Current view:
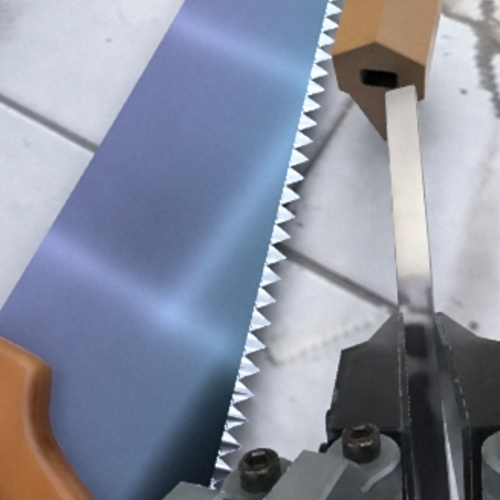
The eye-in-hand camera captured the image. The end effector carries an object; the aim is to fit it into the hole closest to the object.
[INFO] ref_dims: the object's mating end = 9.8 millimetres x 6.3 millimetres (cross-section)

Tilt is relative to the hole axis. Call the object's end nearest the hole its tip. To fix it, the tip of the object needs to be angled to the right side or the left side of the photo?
It needs to be angled to the right side.
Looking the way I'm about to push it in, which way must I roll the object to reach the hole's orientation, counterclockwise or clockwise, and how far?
Clockwise, 8°.
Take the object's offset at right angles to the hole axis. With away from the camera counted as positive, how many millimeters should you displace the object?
2.0 mm
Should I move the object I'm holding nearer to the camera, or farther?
I should move it farther.
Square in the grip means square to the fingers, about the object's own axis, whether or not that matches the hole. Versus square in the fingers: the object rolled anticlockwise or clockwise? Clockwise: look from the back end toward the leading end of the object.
anticlockwise
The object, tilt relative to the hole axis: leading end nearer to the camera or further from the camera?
further
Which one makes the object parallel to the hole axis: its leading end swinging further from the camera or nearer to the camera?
nearer
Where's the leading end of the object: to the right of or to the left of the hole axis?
right
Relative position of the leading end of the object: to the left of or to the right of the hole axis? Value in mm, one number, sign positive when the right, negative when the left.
7.8
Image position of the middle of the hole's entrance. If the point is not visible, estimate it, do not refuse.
[379, 78]
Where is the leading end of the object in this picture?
[400, 93]
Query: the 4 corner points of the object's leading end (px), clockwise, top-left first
[383, 89], [414, 84], [417, 97], [387, 102]
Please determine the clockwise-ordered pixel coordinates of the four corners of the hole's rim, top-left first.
[360, 68], [396, 72], [397, 88], [362, 84]
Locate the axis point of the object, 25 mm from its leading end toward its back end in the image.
[406, 160]
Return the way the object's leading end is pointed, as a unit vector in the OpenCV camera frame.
[-0.04, -0.92, 0.39]
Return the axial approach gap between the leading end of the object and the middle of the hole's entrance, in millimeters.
5.0
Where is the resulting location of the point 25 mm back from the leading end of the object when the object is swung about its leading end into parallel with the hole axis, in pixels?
[386, 163]
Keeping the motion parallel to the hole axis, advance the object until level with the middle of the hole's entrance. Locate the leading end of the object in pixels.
[403, 80]
